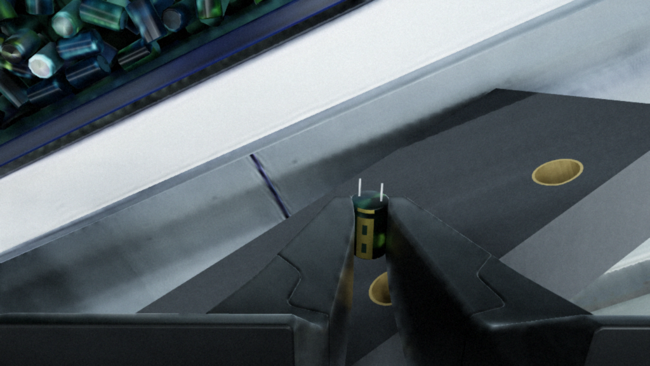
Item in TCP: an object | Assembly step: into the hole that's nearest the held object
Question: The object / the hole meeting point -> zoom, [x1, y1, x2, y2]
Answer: [290, 96, 560, 366]
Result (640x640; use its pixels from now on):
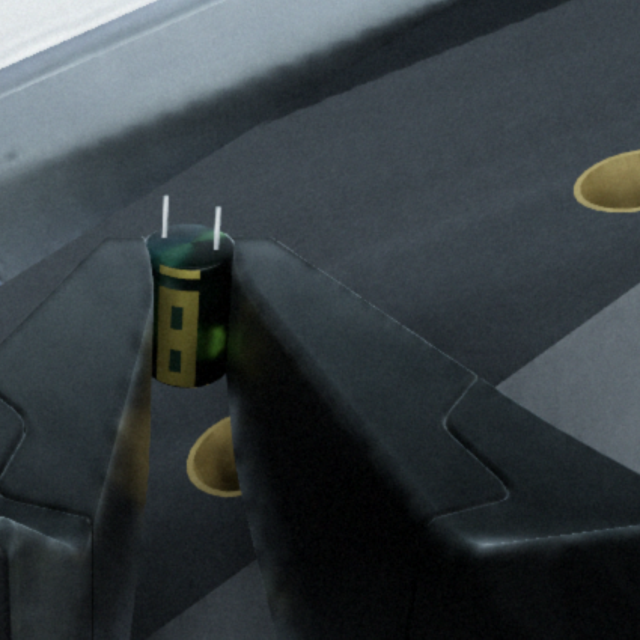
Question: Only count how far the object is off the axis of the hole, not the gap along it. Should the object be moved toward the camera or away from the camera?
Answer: away from the camera
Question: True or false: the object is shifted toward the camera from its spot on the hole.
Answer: True
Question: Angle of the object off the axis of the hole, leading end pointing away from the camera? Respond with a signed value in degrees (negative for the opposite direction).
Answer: 5
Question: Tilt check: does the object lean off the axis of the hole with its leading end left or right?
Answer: left
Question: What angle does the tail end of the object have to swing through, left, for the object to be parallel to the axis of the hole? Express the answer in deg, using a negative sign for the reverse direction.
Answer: 23
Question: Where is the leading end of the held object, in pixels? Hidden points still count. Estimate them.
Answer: (184, 365)
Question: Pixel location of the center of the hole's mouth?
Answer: (243, 450)
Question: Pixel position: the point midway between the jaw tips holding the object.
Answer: (175, 289)
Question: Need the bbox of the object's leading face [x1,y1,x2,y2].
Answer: [141, 341, 229, 392]
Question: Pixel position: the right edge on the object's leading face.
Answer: (227, 361)
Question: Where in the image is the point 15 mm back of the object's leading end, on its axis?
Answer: (190, 225)
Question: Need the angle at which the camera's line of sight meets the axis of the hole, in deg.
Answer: 53 deg
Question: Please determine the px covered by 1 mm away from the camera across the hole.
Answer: 6.0
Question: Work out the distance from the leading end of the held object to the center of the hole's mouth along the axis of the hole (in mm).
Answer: 15.7 mm
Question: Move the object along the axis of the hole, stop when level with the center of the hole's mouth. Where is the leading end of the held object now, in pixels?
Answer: (243, 487)
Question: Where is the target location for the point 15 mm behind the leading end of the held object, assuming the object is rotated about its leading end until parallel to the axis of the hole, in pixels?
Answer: (122, 237)
